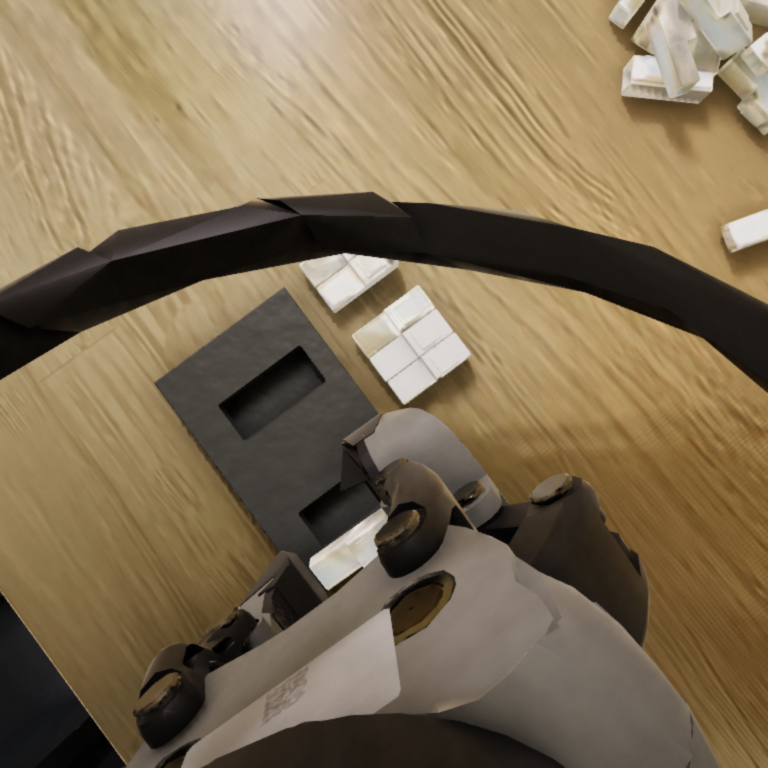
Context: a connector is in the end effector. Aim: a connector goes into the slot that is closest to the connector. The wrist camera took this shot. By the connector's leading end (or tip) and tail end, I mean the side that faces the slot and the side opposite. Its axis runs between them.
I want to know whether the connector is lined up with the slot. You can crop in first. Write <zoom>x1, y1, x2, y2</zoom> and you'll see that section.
<zoom>190, 380, 500, 690</zoom>
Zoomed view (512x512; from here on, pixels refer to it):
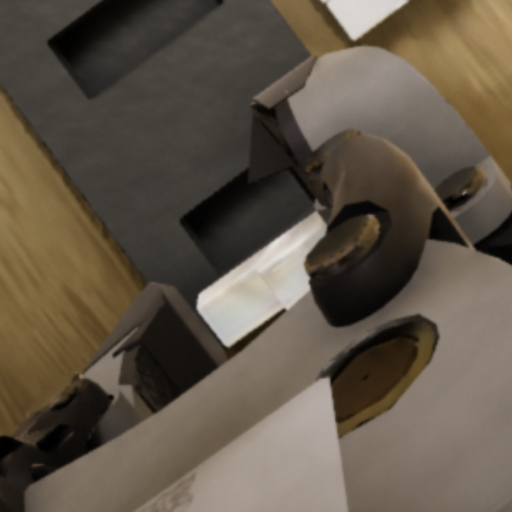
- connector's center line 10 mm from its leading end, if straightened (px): [271, 284]
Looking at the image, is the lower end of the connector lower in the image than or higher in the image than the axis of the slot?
lower
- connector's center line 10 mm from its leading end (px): [274, 294]
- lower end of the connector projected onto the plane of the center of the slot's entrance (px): [273, 264]
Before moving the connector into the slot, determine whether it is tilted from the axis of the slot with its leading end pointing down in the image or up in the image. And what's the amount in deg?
up, 10°
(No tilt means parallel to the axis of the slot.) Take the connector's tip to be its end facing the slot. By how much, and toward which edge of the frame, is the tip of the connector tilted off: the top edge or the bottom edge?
10° toward the top edge
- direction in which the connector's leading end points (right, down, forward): [-0.07, -0.14, 0.99]
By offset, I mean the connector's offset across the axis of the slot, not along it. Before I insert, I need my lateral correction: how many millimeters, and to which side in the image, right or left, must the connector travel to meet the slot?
1.1 mm, left
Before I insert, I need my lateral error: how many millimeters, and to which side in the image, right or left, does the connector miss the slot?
1.1 mm, right
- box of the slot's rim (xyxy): [177, 118, 357, 280]
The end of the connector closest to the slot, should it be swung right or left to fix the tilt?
It should be swung right.
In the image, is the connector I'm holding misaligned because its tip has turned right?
No
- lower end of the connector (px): [272, 271]
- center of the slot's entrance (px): [267, 199]
